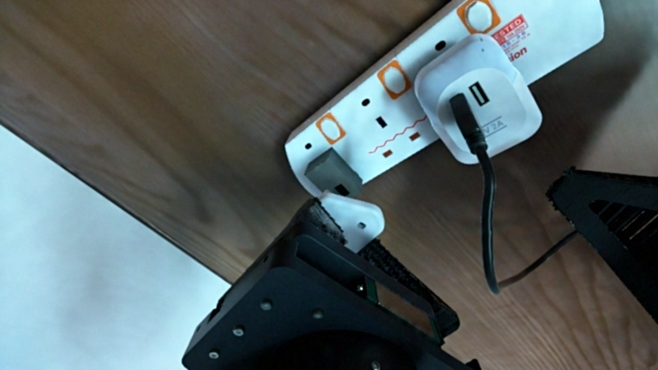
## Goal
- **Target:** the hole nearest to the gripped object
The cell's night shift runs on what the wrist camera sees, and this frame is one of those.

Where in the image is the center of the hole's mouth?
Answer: x=342, y=190
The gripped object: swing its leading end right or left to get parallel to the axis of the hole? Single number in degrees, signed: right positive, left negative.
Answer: +1
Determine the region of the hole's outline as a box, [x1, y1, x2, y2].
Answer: [333, 183, 350, 197]
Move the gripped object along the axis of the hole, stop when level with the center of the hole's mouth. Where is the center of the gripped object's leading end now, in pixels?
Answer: x=332, y=182
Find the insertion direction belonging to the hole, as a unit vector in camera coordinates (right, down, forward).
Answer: [0.16, -0.59, 0.79]
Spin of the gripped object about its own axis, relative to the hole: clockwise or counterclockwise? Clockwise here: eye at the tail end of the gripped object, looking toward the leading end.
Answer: counterclockwise
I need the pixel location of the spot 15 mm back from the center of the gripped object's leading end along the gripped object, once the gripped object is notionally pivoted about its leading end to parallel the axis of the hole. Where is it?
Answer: x=326, y=206
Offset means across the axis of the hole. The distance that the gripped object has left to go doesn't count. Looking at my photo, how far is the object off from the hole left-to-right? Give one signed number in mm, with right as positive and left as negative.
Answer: -8.1 mm
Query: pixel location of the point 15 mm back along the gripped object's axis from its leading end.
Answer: x=326, y=206
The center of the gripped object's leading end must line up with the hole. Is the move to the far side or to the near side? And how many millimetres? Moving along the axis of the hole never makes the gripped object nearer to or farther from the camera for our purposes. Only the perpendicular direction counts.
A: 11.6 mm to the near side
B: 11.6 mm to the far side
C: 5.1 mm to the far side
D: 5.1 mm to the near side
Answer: C
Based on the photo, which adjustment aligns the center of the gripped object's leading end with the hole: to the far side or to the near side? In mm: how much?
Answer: far side, 5.1 mm
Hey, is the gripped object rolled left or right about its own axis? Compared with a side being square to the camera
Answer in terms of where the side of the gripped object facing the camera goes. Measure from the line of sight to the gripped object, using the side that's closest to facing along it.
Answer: right
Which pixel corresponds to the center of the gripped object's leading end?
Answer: x=330, y=192
